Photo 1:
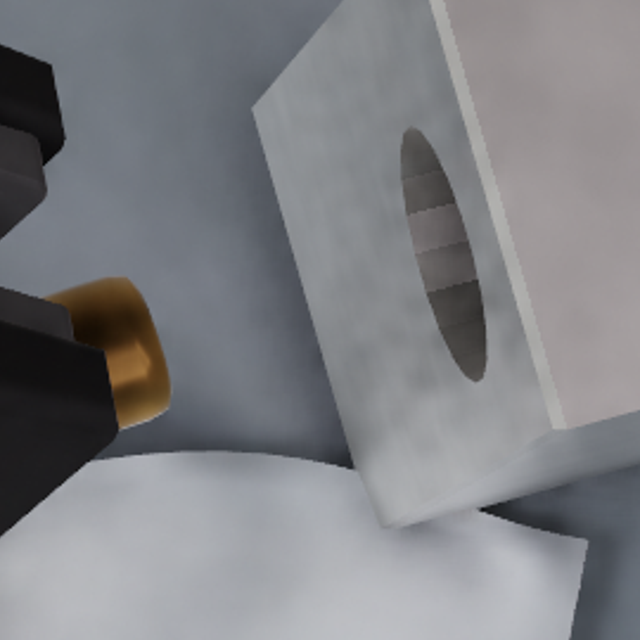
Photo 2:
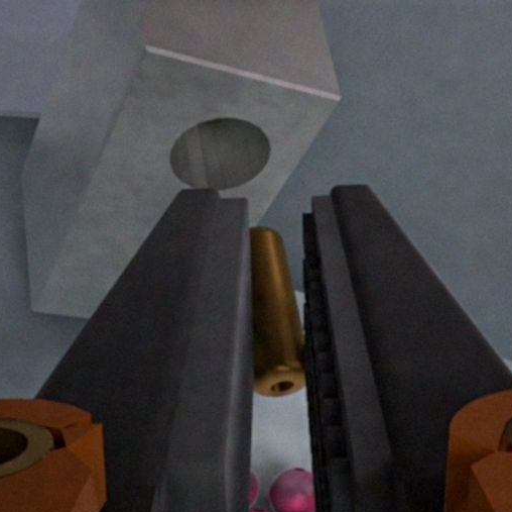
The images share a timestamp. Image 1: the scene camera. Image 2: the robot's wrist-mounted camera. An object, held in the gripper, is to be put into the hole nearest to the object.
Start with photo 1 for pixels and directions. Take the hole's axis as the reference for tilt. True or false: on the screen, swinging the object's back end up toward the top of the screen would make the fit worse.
False
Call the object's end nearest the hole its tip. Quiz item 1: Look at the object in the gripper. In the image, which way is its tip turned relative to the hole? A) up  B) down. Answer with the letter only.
A
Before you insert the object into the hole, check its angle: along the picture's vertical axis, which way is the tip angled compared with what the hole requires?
Up
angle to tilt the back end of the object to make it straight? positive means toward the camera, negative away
+3°
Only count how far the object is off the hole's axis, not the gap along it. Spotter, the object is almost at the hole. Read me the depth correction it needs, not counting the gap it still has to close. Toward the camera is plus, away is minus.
-3 mm
